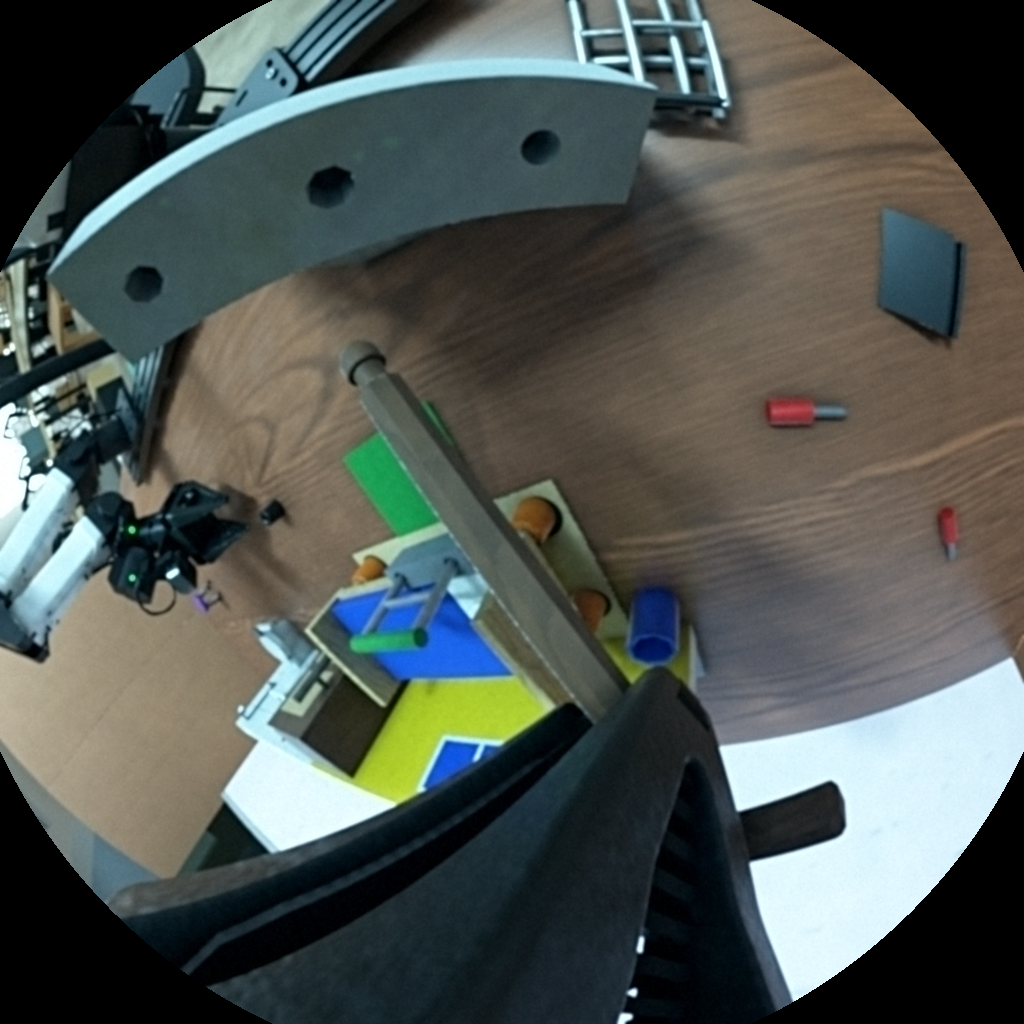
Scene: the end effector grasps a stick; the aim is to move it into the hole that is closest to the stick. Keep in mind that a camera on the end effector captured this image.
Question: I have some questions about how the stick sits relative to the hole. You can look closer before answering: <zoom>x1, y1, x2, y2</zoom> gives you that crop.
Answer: <zoom>100, 40, 500, 440</zoom>
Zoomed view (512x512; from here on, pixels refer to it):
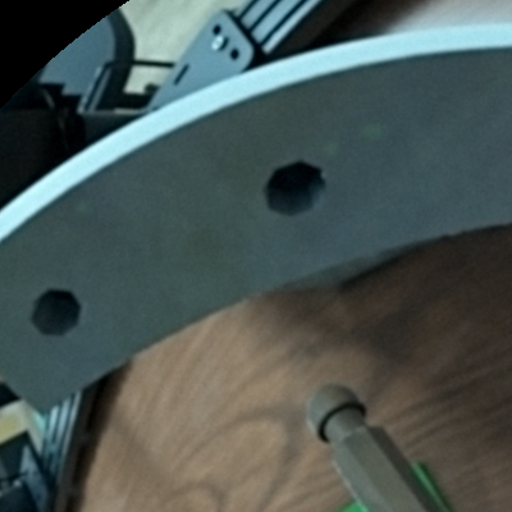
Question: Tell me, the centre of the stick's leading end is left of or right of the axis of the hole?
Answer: left
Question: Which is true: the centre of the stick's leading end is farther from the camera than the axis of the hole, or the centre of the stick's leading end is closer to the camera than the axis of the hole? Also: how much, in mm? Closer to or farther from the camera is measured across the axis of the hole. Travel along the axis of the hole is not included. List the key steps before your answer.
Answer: Leading end at [325, 397], hole at [294, 189]
Gap along the axis ≈ 66.2 mm
Pushed straight in, it lands at [290, 214]
Its miss has a component of 23.8 px farther from the camera
Scale that way ≈ 3.58 px/mm
Offset = 23.8 / 3.58 = 6.6 mm
Answer: farther, 6.6 mm
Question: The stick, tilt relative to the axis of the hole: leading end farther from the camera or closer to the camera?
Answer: closer
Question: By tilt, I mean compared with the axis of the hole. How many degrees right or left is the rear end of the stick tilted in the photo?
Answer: 15° right.
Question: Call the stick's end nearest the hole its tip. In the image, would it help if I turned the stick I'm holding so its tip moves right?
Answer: Yes
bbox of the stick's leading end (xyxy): [303, 378, 346, 416]
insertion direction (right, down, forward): [-0.38, -0.89, 0.25]
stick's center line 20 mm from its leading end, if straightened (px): [353, 508]
